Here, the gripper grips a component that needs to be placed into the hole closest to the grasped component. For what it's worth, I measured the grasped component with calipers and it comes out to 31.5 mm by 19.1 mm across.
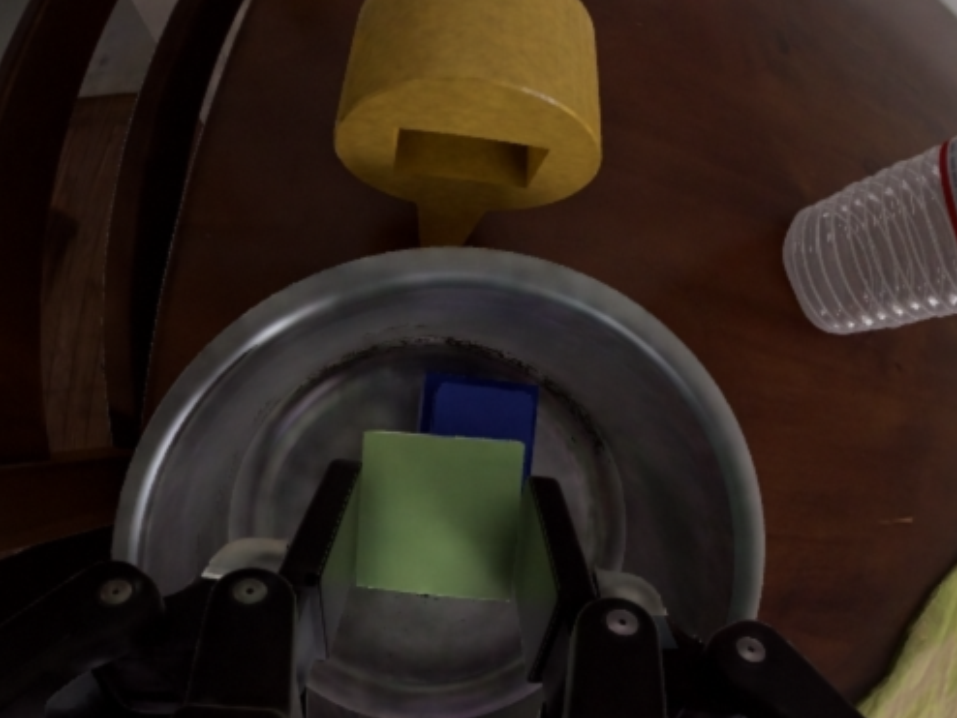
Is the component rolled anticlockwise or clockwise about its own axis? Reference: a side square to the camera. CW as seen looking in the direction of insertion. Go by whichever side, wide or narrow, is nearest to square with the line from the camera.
anticlockwise

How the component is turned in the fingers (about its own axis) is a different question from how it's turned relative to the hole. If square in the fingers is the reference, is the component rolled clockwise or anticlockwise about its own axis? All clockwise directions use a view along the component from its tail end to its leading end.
anticlockwise

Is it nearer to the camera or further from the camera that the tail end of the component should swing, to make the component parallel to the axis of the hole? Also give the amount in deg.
0°

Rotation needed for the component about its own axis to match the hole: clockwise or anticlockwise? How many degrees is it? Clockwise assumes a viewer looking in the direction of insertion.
clockwise, 11°

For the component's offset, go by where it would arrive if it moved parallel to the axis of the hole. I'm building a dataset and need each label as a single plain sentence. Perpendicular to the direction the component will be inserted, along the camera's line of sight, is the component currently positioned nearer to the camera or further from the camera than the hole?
It is positioned further from the camera.

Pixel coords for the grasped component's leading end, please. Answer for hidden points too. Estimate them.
(447, 436)

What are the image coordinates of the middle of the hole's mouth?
(466, 159)

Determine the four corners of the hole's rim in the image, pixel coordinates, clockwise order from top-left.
(393, 127), (550, 149), (526, 188), (392, 171)

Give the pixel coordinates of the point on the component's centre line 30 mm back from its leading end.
(436, 574)

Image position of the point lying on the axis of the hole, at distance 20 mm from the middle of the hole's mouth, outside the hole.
(460, 240)

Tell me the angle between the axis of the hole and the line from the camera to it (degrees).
61°

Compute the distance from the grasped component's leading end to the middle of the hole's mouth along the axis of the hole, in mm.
61.3 mm

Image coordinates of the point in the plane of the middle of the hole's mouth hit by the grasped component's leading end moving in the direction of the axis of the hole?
(468, 169)

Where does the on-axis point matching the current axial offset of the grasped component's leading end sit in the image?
(444, 436)

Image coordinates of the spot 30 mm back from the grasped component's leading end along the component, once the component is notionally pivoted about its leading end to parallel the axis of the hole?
(434, 574)

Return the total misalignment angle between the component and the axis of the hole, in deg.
1°
